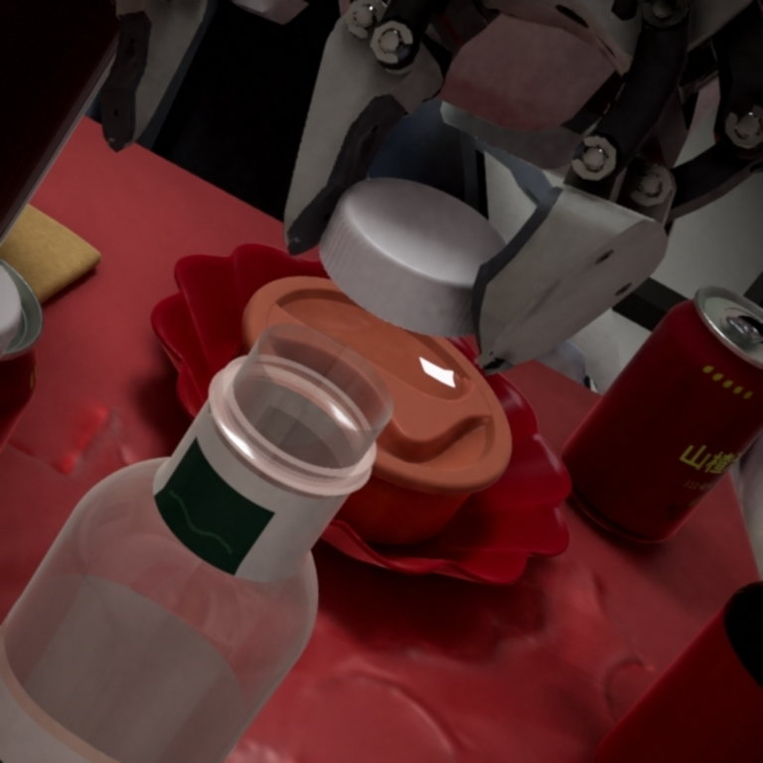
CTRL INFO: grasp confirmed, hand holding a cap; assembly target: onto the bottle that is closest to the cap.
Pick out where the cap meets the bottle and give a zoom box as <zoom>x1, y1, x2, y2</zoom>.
<zoom>180, 90, 630, 540</zoom>
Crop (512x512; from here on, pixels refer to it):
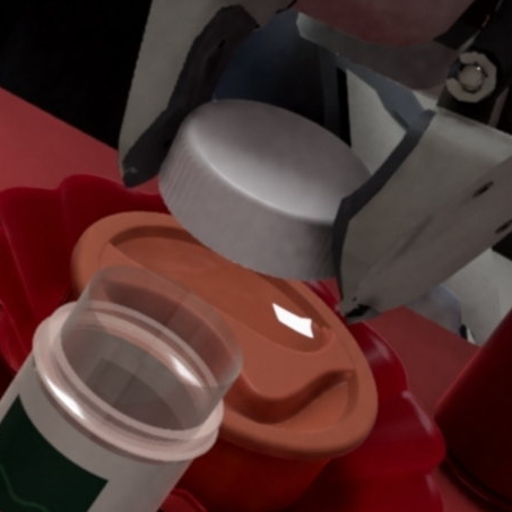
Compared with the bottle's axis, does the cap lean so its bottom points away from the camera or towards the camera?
Away
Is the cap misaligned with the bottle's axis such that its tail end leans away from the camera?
No
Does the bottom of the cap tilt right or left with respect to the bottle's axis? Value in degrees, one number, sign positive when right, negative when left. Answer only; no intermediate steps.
8
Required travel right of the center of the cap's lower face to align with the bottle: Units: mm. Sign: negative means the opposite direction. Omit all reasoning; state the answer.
-3
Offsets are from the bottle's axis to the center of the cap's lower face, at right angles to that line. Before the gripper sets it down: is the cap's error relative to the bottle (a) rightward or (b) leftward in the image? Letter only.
a
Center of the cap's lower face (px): (258, 214)
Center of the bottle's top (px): (137, 368)
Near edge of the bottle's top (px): (106, 413)
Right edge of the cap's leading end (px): (354, 264)
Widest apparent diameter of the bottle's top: 201 px
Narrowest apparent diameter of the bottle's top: 104 px
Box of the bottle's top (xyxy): [47, 299, 224, 440]
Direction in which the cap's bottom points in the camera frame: [-0.37, 0.76, 0.54]
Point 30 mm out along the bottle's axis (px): (210, 259)
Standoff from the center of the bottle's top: 44 mm
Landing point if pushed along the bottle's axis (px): (147, 377)
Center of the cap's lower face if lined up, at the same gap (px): (247, 204)
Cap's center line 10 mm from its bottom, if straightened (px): (285, 174)
